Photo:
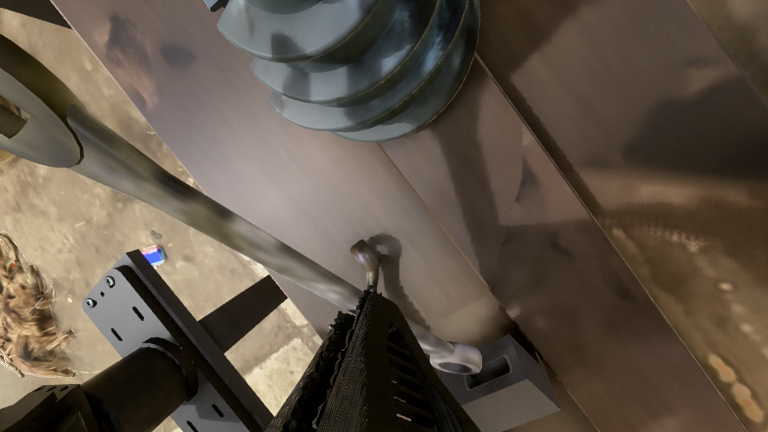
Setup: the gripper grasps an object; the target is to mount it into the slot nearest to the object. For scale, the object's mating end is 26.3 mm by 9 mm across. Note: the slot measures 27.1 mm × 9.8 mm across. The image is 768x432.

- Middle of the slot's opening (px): (486, 372)
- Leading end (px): (469, 366)
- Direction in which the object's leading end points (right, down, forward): [0.69, 0.55, 0.47]
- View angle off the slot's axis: 36°
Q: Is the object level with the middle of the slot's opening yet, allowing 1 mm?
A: No
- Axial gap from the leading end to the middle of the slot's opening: 15.5 mm
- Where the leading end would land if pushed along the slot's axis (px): (484, 378)
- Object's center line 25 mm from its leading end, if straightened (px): (443, 344)
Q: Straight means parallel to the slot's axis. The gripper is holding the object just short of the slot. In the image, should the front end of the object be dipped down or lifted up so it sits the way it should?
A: down
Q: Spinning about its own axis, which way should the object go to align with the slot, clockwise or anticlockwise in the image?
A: It should go anticlockwise.
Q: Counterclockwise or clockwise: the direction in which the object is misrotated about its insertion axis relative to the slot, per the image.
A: clockwise
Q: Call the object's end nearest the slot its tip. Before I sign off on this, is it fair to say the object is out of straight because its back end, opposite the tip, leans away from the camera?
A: No
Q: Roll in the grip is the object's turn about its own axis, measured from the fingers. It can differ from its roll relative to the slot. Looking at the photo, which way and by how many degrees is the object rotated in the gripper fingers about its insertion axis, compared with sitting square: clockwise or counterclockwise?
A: clockwise, 23°
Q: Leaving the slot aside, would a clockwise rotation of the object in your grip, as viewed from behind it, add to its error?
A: Yes
